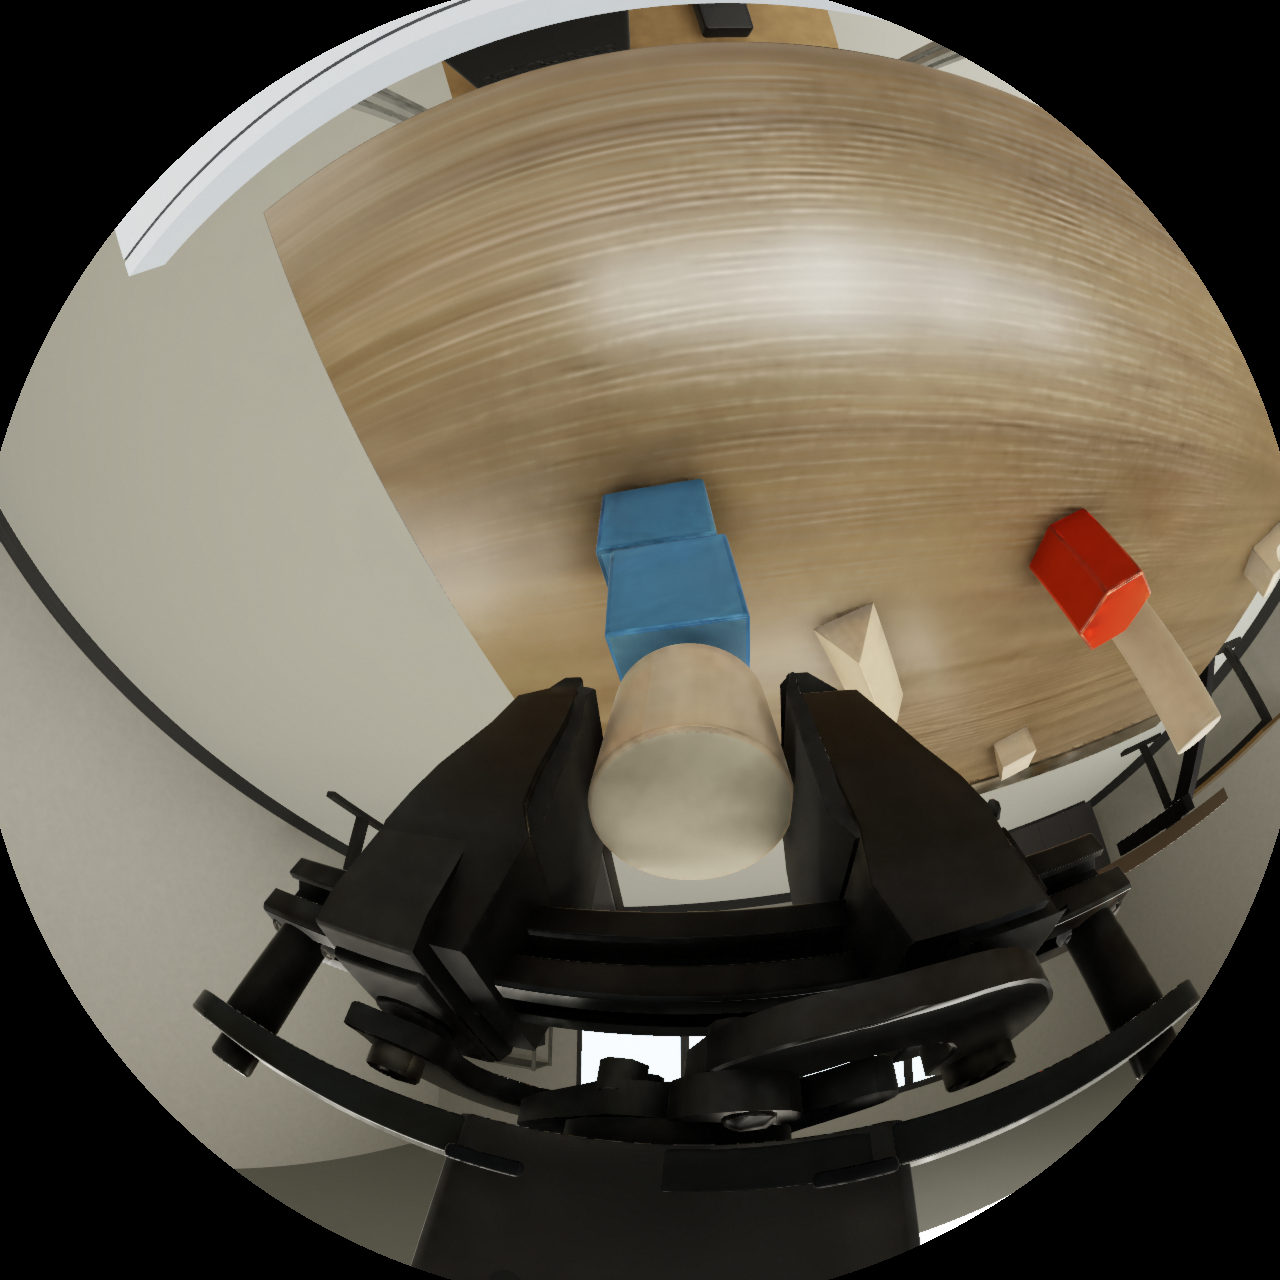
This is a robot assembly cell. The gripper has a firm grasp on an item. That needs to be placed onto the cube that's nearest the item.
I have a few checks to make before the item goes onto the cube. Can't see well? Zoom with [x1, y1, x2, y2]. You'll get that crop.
[450, 480, 910, 940]
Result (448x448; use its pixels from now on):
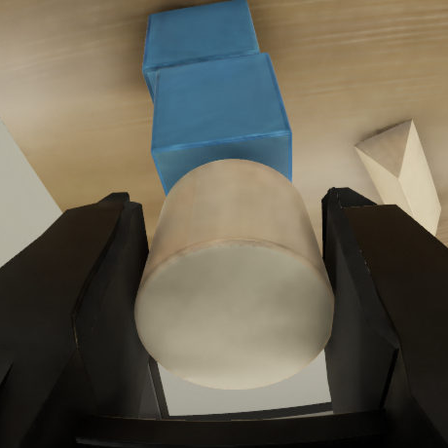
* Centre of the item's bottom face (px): (234, 227)
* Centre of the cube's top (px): (228, 185)
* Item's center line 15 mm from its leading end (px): (234, 271)
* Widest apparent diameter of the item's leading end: 148 px
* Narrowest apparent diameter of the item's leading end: 128 px
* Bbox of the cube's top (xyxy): [147, 131, 293, 227]
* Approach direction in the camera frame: [0.00, -0.73, 0.68]
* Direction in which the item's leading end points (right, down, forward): [0.10, -0.35, 0.93]
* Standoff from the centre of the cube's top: 12.8 mm
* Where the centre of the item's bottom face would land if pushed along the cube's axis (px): (230, 177)
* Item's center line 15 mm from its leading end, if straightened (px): (239, 296)
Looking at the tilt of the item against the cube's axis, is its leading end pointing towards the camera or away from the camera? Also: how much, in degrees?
27° away
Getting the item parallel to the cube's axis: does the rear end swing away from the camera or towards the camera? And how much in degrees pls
27° away
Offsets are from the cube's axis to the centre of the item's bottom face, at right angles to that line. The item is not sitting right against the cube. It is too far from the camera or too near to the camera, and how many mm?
Too near to the camera, by 2.6 mm.
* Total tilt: 27°
